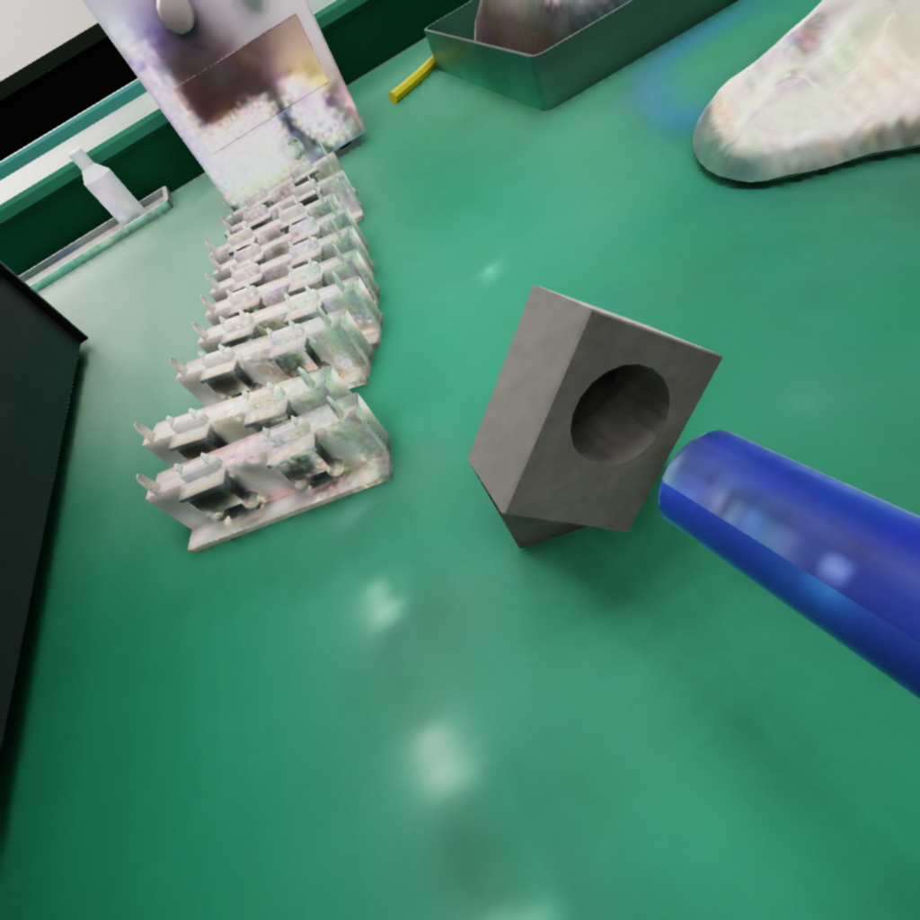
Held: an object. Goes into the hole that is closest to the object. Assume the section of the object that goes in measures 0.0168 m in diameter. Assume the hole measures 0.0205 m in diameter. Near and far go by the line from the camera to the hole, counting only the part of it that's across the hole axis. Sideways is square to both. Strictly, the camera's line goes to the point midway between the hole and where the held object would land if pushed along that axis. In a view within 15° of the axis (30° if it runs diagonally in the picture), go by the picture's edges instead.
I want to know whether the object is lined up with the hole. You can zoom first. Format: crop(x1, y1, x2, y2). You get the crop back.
crop(350, 190, 920, 760)
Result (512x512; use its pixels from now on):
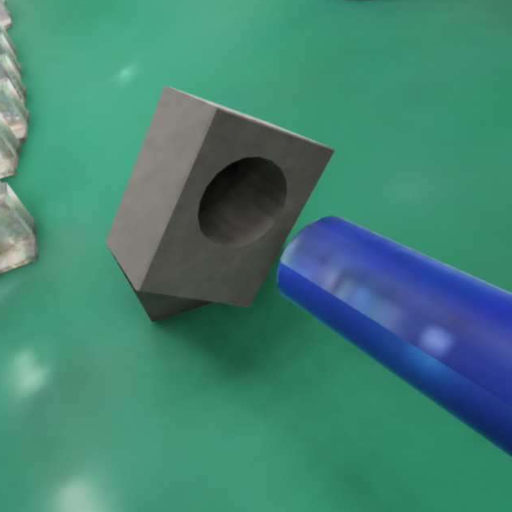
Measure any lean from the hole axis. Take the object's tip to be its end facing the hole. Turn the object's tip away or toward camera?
away
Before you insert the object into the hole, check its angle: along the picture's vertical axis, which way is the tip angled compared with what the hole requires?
Down
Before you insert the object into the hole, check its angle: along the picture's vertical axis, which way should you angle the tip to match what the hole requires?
Up
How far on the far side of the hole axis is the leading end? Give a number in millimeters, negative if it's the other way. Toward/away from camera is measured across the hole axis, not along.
1.9
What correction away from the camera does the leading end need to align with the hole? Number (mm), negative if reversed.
-1.9
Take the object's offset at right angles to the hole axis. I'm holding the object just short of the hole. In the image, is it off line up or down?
down
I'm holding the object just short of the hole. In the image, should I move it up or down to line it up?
up
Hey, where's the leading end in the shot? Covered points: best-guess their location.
(307, 255)
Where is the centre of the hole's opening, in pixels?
(243, 204)
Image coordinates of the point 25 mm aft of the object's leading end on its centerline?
(460, 342)
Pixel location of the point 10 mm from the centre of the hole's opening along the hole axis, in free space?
(271, 225)
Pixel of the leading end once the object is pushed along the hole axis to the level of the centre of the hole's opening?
(246, 211)
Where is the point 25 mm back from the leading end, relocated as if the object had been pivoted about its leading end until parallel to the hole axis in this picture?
(435, 349)
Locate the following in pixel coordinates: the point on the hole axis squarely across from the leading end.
(304, 248)
